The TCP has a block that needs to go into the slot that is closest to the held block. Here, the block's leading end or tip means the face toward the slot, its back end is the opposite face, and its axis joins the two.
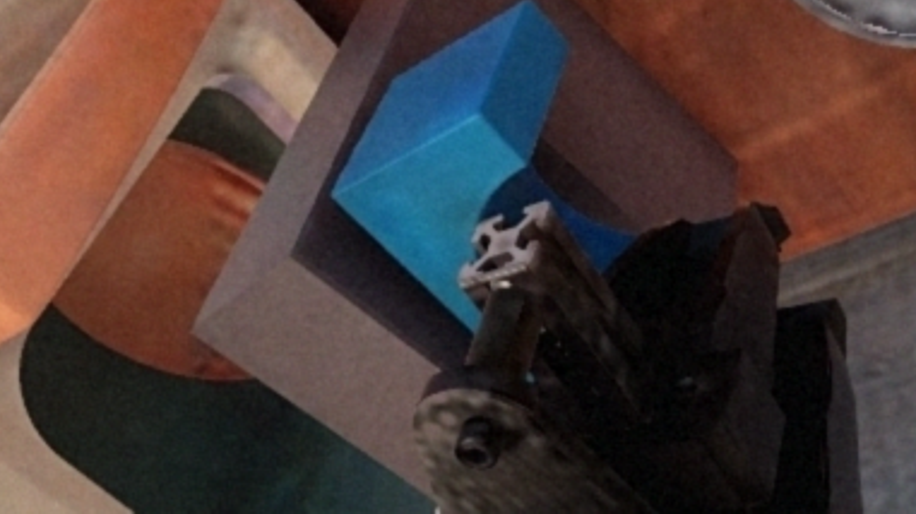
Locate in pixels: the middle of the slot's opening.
(561, 215)
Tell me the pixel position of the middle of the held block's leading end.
(490, 263)
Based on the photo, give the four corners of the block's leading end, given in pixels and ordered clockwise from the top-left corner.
(391, 78), (617, 315), (587, 444), (326, 195)
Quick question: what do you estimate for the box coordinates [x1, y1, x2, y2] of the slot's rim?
[418, 60, 676, 371]
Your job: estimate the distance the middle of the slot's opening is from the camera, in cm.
21.3 cm
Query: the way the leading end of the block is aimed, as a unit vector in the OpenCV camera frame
[-0.77, 0.37, 0.52]
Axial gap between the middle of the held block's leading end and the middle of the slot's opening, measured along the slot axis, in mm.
4.8 mm
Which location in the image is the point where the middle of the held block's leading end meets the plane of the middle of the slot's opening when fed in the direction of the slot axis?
(470, 276)
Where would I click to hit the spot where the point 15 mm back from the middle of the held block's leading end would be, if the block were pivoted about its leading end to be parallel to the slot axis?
(557, 219)
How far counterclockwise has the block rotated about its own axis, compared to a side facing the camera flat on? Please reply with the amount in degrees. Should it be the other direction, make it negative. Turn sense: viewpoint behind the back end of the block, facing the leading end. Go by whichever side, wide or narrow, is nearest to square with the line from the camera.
32.0
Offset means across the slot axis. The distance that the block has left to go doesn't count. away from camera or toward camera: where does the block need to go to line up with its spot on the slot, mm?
away from camera, 33.3 mm
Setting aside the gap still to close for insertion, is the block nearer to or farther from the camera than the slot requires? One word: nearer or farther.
nearer
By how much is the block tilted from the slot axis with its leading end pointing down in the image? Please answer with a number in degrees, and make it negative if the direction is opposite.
-7.1
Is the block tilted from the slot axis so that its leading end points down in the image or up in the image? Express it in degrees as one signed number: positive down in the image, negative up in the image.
-7.1
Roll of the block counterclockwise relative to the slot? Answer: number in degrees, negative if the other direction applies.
-1.6
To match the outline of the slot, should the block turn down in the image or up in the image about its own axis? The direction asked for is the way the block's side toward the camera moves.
Down
